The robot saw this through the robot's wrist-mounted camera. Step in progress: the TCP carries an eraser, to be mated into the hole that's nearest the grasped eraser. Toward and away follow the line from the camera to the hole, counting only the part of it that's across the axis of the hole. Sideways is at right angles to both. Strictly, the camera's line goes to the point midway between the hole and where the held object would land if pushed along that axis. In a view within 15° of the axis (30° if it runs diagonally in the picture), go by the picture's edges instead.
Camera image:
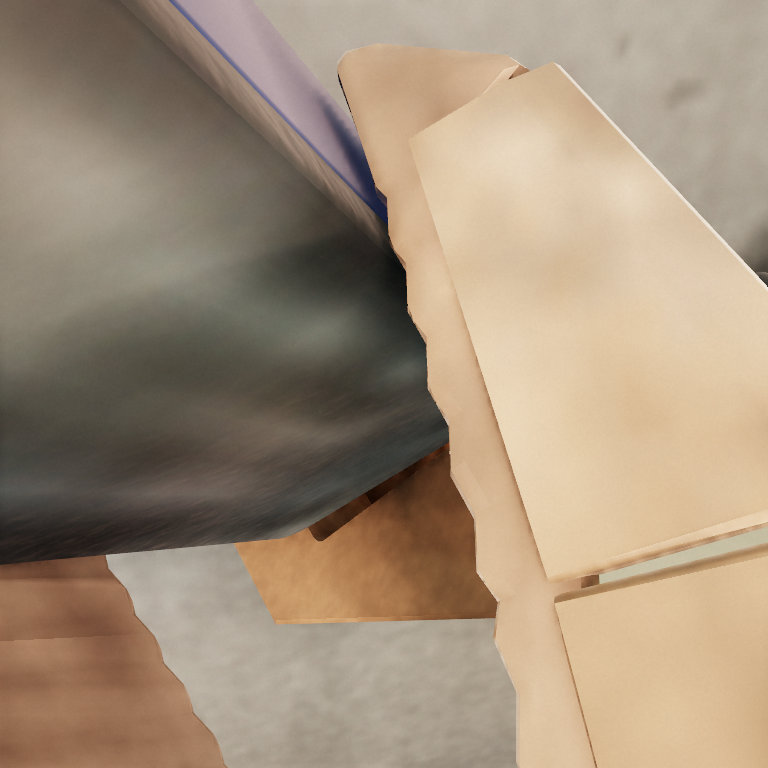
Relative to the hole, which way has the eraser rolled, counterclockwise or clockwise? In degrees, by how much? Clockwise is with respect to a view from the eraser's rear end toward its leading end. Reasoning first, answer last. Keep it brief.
Across its leading end, its midline runs from (258, 456) to (487, 310)
Matched to the hole, that would run from (264, 467) to (480, 299)
So it's rolled about 6° clockwise
Final answer: clockwise, 6°
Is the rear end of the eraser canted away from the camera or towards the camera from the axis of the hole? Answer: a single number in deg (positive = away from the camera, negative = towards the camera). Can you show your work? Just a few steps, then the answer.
If it were straight, the eraser would be seen about 26° from end-on
It's seen about 22° from end-on
Its rear end leans 26 - 22 = 4° towards the camera, so its leading end points away from the camera
Final answer: -4
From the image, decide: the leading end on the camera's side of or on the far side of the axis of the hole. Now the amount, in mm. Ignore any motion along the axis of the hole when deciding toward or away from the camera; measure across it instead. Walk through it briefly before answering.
Leading end at (368, 386), hole at (381, 387)
Gap along the axis ≈ 8.5 mm
Pushed straight in, it lands at (387, 394)
Its miss has a component of 8.0 px towards the camera
Scale that way ≈ 5.01 px/mm
Offset = 8.0 / 5.01 = 1.6 mm
Final answer: camera's side, 1.6 mm
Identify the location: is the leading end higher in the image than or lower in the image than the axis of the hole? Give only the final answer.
lower
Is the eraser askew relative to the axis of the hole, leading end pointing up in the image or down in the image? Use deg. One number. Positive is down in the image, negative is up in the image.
-1
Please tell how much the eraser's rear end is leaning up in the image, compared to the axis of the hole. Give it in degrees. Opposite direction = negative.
-1
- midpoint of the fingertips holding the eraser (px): (162, 282)
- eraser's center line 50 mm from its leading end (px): (209, 323)
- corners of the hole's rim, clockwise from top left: (236, 401), (445, 232), (551, 370), (317, 545)
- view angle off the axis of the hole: 25°
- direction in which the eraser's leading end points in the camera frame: [0.34, 0.14, 0.93]
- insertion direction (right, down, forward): [0.37, 0.18, 0.91]
